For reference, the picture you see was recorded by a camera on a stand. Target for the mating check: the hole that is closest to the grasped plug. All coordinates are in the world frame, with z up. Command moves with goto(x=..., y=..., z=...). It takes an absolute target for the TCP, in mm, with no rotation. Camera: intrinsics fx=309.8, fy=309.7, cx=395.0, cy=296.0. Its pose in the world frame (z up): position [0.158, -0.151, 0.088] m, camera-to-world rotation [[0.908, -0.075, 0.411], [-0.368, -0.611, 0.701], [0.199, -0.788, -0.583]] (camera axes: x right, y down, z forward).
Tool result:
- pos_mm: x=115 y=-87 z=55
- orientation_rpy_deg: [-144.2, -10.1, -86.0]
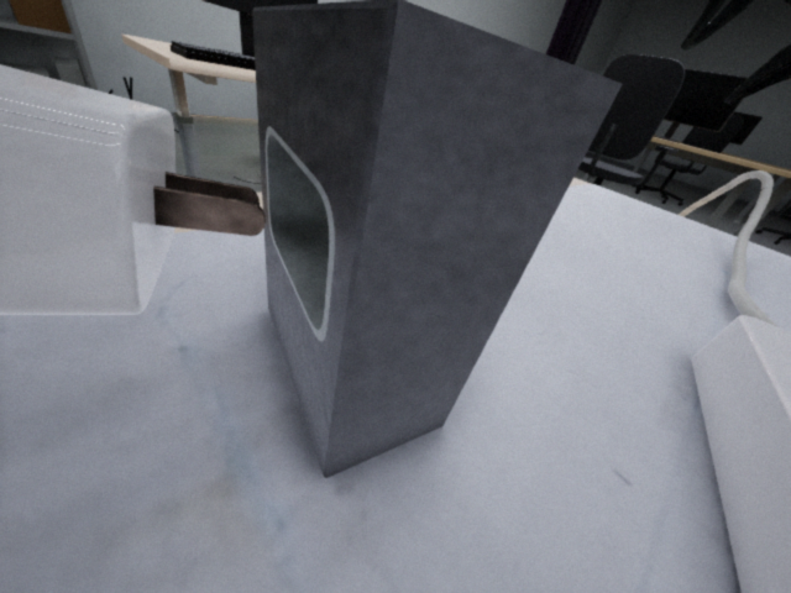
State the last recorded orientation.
[-144.2, -10.1, -86.0]
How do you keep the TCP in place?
goto(x=115, y=-87, z=55)
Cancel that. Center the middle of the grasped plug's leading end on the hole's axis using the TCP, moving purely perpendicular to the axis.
goto(x=115, y=-86, z=51)
